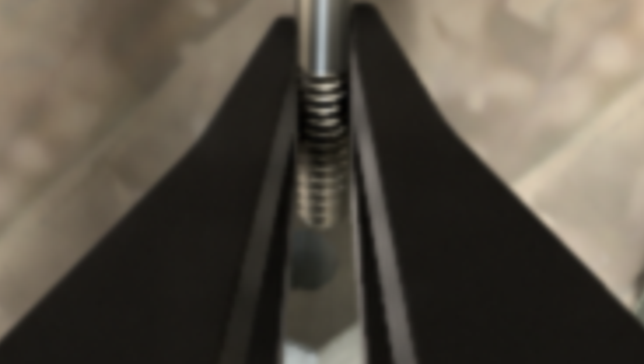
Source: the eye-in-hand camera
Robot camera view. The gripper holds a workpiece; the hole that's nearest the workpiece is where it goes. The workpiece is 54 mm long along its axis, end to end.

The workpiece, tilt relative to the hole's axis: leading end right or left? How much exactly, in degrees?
5° right
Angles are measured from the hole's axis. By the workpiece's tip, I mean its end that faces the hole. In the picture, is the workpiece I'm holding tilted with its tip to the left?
No
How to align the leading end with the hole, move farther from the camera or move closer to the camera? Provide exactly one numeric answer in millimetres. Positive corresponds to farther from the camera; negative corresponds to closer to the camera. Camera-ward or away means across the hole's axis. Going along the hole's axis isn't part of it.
0
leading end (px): (324, 209)
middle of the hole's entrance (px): (302, 258)
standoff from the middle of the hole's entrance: 8 mm
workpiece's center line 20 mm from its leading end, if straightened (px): (337, 84)
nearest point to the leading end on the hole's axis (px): (307, 209)
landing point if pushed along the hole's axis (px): (319, 258)
